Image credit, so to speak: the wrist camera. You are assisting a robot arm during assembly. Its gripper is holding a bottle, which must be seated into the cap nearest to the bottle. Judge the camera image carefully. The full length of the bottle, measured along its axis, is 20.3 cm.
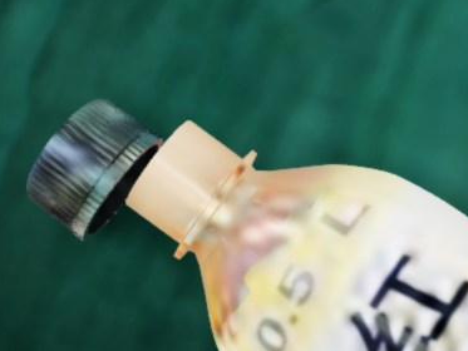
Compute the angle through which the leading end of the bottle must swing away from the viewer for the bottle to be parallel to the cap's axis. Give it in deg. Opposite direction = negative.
0
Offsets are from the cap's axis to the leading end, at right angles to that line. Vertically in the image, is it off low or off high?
High
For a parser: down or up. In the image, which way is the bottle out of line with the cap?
up
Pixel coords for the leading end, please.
(158, 162)
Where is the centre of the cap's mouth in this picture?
(123, 188)
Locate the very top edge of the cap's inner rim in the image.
(156, 143)
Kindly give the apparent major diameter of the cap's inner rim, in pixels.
113 px
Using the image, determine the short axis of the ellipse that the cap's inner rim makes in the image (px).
17 px
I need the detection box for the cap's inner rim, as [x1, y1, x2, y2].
[87, 143, 157, 233]
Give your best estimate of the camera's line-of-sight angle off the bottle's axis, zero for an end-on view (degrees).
82°
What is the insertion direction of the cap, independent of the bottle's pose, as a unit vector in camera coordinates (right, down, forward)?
[-0.81, -0.58, 0.02]
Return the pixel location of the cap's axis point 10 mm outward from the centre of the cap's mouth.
(158, 213)
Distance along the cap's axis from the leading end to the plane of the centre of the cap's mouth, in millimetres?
2.9 mm
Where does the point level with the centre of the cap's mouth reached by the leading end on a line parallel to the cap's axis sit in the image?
(148, 155)
